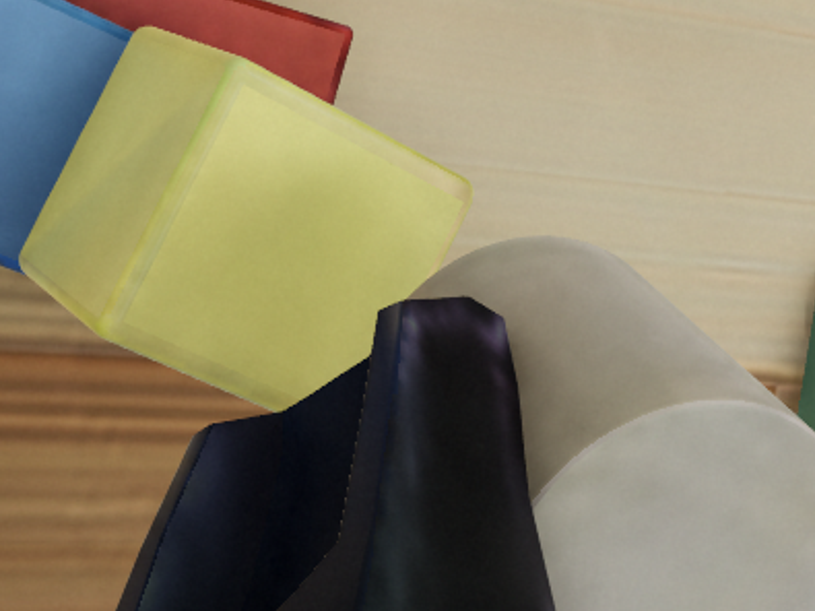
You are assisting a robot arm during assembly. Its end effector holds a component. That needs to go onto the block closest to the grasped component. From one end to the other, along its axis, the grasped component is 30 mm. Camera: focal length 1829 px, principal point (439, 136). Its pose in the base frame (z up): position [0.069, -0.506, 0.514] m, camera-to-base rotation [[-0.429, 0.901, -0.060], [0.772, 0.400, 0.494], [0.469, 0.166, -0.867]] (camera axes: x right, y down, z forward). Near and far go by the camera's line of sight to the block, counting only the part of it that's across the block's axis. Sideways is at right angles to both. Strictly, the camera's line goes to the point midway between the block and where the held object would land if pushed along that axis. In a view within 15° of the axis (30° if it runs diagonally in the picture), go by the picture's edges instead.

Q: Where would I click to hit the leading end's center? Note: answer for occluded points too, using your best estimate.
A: (516, 391)

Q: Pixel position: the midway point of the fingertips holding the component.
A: (564, 482)

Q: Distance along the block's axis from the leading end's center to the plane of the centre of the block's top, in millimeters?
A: 30 mm

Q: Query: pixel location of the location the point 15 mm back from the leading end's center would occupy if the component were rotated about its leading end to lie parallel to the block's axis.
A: (615, 447)

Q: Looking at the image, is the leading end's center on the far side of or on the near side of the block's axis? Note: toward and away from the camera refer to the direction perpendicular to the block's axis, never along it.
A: far side

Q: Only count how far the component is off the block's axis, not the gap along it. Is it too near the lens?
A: No

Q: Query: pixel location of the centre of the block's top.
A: (300, 259)

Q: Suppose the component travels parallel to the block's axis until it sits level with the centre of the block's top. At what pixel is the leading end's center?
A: (358, 301)

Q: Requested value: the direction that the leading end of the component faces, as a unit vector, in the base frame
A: [-0.20, 0.05, -0.98]

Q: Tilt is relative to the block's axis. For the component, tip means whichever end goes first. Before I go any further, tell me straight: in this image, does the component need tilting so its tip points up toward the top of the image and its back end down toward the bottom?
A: No

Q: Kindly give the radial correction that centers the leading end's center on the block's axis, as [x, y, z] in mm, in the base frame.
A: [-1.4, -7.7, 0.0]

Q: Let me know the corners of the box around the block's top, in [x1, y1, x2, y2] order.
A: [97, 56, 485, 447]

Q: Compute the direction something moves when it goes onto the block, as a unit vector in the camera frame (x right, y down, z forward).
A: [-0.47, -0.17, 0.87]

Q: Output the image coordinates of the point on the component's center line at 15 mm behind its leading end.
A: (590, 479)

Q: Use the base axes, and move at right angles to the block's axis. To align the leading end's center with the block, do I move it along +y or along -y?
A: -y

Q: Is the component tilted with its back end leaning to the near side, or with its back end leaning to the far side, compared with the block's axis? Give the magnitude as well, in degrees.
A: 2° to the near side

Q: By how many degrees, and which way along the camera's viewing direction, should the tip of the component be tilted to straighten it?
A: 2° toward the camera

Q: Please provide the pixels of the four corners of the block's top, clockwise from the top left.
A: (239, 56), (485, 189), (357, 447), (97, 336)

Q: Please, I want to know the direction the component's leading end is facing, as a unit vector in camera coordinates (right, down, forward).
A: [-0.34, -0.32, 0.88]
